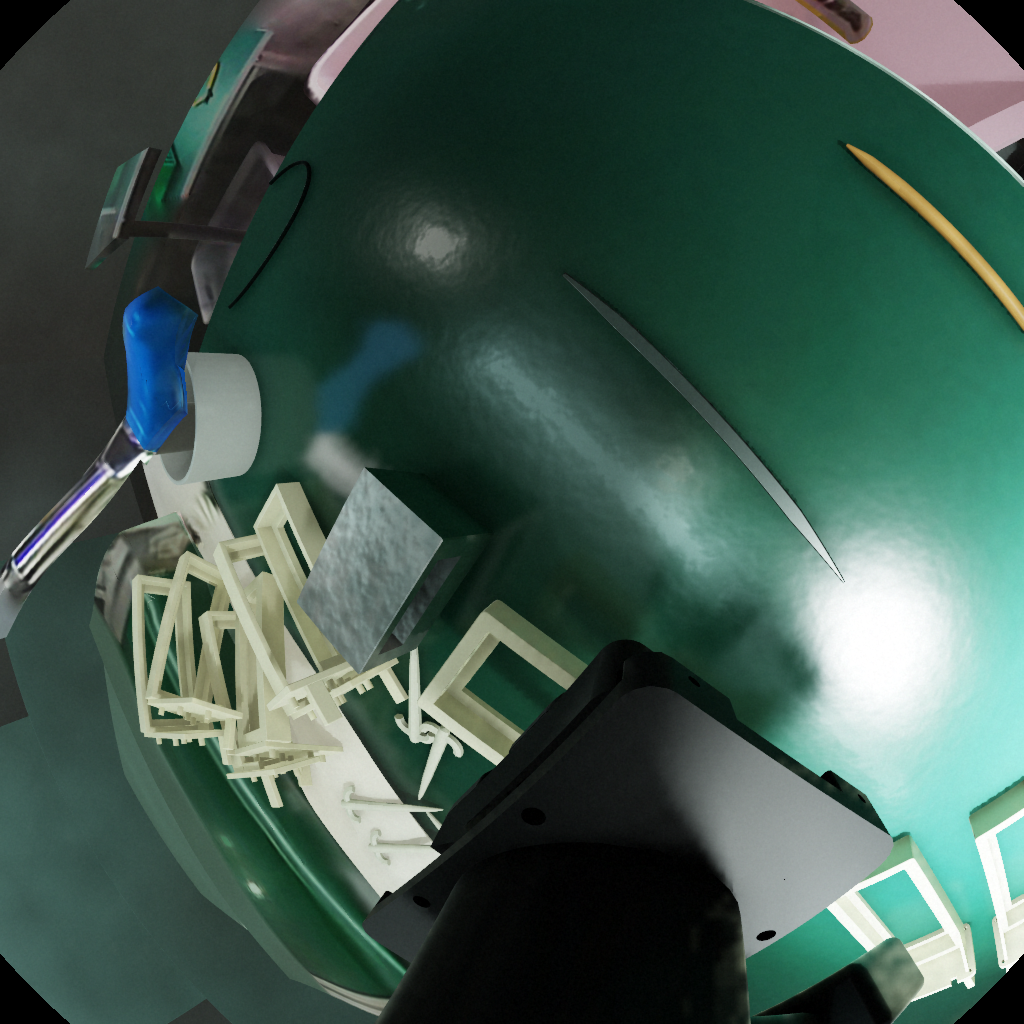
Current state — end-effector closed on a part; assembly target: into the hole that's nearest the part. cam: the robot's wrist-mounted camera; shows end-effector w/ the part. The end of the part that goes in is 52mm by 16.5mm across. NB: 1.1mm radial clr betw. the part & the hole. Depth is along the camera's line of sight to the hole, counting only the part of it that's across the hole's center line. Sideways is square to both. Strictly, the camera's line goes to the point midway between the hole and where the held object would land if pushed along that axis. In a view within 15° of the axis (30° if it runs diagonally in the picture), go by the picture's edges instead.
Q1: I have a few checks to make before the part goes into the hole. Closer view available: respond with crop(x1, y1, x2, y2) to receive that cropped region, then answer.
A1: crop(310, 490, 640, 820)
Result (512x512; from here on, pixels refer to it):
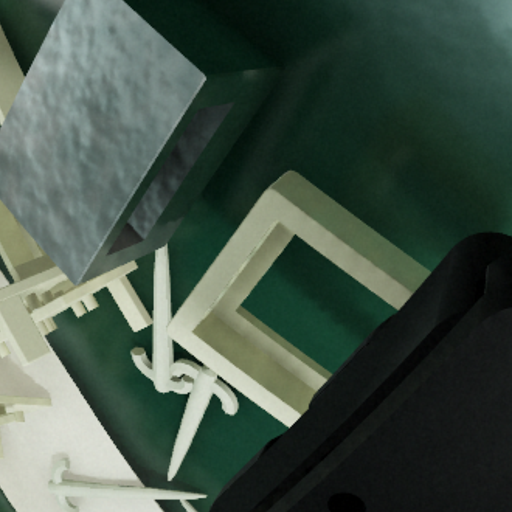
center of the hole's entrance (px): (168,181)
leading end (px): (224,251)
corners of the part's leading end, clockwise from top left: (268,185), (289,167), (189,305), (162,331)
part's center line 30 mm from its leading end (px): (320,325)
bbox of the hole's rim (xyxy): [105, 102, 235, 256]
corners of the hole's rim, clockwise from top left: (198,109), (235,102), (143,240), (105,256)
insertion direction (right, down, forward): [-0.74, -0.60, 0.31]
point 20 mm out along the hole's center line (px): (220,231)
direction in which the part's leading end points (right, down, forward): [-0.79, -0.58, 0.17]
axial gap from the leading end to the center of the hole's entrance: 26.7 mm
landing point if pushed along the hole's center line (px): (151,181)

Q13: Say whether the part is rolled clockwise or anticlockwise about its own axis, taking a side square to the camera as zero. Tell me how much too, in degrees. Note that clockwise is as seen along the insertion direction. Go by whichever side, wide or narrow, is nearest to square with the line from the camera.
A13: anticlockwise, 31°

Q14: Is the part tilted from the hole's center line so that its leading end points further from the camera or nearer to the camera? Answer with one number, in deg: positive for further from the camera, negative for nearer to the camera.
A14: -7

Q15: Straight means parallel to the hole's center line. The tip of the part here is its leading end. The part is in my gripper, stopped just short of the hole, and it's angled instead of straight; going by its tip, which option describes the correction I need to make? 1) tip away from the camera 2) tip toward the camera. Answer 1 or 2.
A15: 1

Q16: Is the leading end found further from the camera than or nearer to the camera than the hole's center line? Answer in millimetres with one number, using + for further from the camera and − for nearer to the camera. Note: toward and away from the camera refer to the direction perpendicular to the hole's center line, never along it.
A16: -9.4

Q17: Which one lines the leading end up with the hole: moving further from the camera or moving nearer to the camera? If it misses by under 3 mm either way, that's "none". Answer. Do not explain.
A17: further
